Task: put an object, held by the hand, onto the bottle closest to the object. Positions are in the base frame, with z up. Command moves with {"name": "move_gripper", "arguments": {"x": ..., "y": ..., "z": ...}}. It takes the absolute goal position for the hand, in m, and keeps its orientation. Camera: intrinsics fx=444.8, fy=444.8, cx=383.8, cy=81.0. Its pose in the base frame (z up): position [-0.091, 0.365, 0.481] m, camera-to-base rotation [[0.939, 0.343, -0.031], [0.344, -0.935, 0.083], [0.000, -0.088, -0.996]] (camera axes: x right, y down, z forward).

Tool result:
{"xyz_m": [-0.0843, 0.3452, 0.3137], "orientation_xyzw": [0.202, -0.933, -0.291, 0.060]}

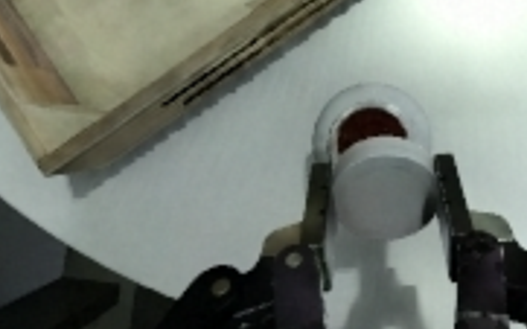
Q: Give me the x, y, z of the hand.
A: [-0.0843, 0.3452, 0.3137]
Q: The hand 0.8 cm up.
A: {"name": "move_gripper", "arguments": {"x": -0.0843, "y": 0.3452, "z": 0.3217}}
